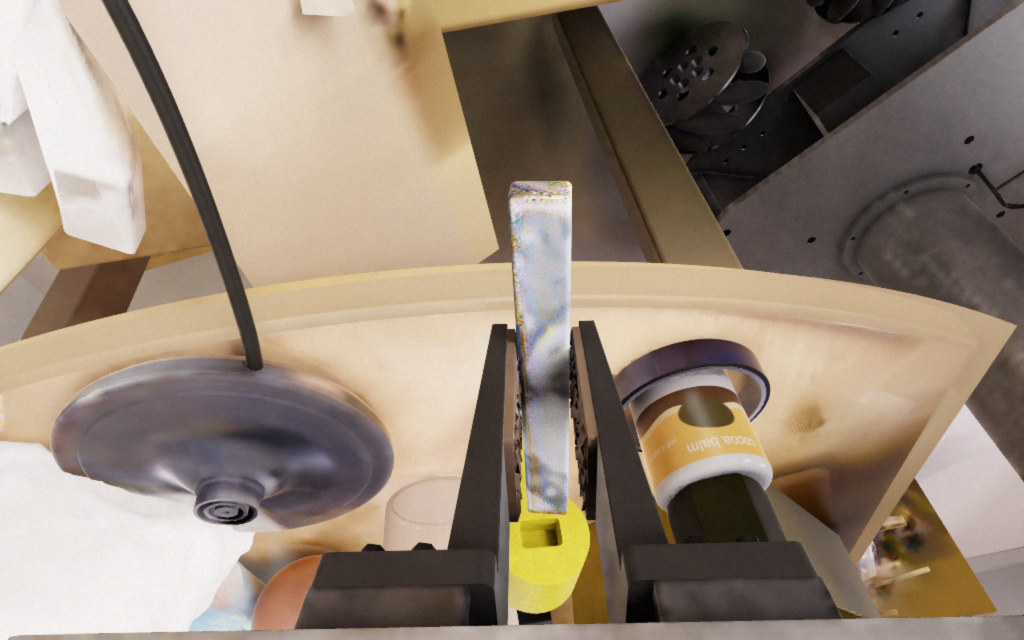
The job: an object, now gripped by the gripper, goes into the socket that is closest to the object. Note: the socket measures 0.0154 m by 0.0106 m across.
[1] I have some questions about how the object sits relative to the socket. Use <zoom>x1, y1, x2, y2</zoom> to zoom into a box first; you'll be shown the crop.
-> <zoom>460, 370, 650, 560</zoom>
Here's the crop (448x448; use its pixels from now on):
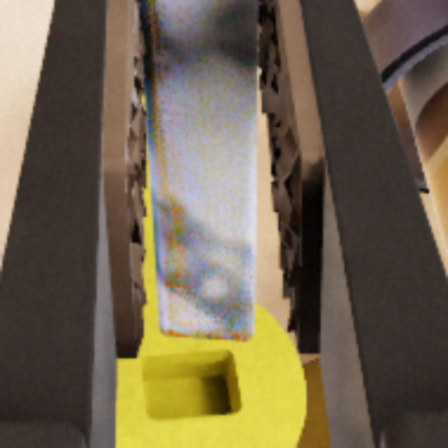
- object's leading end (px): [207, 315]
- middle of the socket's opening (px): [191, 384]
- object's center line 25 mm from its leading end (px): [205, 208]
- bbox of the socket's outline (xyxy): [139, 348, 243, 421]
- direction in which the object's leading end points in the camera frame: [0.05, 0.77, 0.63]
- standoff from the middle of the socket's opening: 28 mm
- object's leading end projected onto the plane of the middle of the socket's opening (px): [189, 393]
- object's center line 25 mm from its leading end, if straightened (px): [227, 231]
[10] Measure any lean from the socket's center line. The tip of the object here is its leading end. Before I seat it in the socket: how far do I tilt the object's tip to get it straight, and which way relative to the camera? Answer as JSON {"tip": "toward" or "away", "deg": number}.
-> {"tip": "away", "deg": 6}
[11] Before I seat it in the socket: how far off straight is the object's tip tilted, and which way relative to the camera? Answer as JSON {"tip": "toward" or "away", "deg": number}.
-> {"tip": "toward", "deg": 6}
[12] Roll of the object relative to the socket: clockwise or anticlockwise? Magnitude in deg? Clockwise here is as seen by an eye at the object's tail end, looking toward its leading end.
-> 12° clockwise
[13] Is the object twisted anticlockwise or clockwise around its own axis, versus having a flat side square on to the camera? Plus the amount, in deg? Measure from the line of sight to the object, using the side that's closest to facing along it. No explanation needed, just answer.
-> 4° clockwise
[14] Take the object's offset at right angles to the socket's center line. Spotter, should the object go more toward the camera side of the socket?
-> No
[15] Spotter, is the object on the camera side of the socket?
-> Yes
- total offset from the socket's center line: 2 mm
